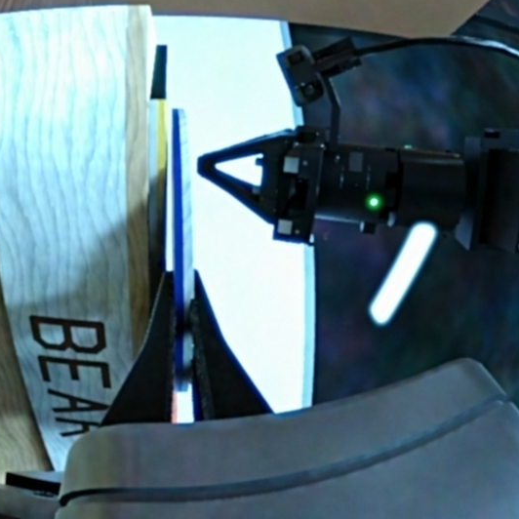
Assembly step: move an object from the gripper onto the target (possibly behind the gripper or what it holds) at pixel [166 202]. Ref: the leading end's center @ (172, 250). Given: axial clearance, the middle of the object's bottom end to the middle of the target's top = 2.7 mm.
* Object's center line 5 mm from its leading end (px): (182, 250)
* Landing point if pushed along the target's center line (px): (166, 250)
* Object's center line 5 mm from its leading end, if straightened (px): (182, 250)

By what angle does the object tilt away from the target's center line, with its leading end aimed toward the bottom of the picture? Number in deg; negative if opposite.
1

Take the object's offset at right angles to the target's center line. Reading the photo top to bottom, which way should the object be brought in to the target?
Toward the top
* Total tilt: 1°
